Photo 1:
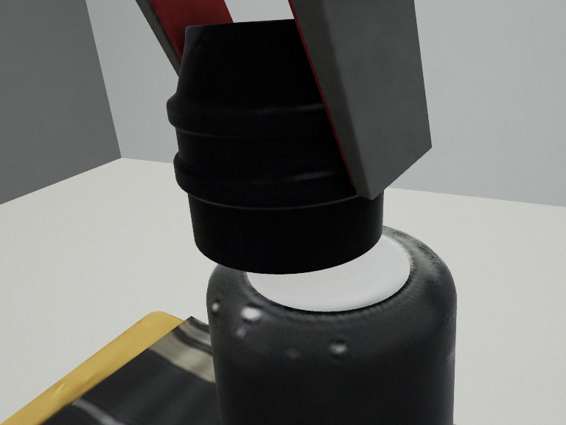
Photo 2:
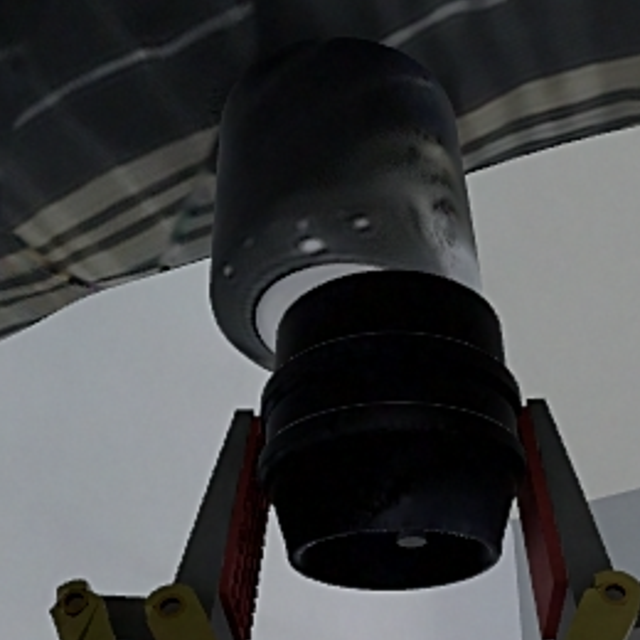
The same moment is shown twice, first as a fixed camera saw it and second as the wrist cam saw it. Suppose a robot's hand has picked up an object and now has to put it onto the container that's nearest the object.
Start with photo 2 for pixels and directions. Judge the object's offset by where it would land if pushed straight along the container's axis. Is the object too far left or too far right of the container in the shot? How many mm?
Right, 11.7 mm
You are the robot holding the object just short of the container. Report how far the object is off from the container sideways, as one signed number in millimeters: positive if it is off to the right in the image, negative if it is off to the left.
+11.7 mm
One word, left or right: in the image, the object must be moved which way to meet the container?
left
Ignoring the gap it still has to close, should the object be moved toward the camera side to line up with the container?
No
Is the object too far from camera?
No
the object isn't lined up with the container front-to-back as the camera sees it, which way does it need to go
back, away from the camera
